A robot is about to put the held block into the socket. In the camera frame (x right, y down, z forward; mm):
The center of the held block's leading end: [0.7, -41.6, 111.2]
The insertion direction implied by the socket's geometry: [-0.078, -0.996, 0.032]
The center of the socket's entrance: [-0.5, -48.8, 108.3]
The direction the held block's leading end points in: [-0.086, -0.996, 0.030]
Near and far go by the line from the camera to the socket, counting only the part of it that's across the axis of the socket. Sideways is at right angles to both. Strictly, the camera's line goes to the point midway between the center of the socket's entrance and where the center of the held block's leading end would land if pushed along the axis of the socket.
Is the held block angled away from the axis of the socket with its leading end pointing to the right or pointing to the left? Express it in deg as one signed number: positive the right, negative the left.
0
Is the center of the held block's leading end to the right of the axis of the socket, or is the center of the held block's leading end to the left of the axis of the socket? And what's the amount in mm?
1 mm right
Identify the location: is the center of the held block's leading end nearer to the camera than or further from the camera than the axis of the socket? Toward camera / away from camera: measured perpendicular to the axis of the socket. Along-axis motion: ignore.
Further
